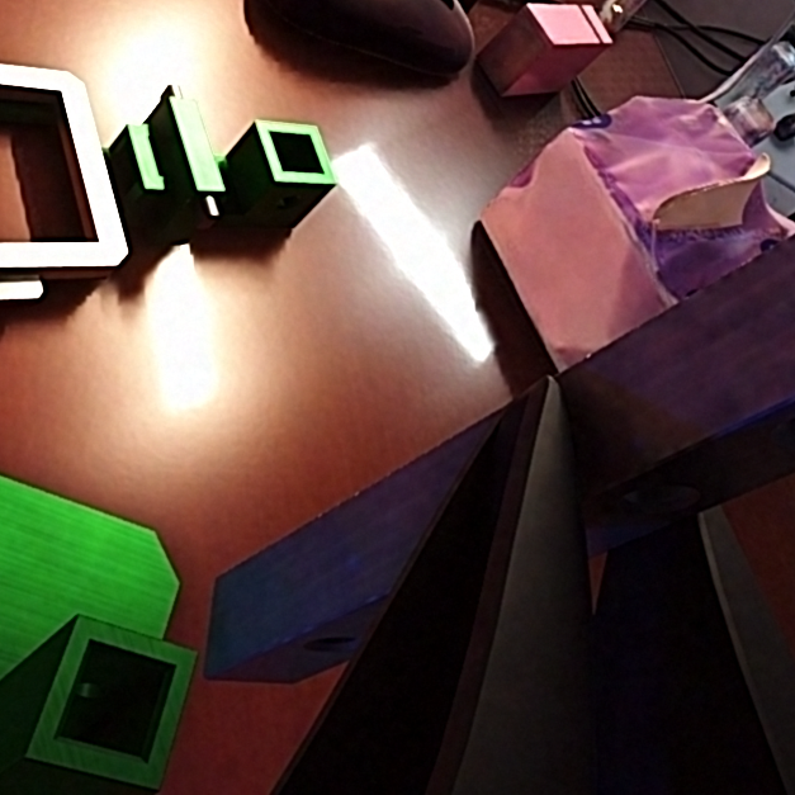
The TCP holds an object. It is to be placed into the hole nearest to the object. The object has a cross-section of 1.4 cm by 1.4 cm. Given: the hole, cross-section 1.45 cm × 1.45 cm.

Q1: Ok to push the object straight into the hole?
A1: No. Swing the object's back end 7 degrees toward the top of the picture, pivoting on its leading end. Turn it 12 degrees clockwise, as seen from its back end. Move the object 5.5 mm toward the top of the picture. Then slide it straight in.
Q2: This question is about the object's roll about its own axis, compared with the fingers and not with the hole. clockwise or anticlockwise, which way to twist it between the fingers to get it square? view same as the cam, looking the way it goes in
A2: clockwise
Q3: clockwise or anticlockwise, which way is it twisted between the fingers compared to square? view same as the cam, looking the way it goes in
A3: anticlockwise
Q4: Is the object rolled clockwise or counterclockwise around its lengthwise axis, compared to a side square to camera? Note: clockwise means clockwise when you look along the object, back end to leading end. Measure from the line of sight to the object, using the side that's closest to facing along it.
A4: Clockwise
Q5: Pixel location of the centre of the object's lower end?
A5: (246, 634)
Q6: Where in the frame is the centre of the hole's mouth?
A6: (118, 700)
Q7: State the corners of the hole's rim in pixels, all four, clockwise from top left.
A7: (91, 642), (172, 667), (145, 760), (57, 737)
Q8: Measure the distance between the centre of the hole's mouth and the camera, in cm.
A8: 22.6 cm
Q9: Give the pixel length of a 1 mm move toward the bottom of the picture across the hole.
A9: 6.3
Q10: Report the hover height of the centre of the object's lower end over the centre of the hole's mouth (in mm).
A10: 49.3
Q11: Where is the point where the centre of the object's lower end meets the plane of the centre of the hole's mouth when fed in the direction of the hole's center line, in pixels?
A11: (105, 733)
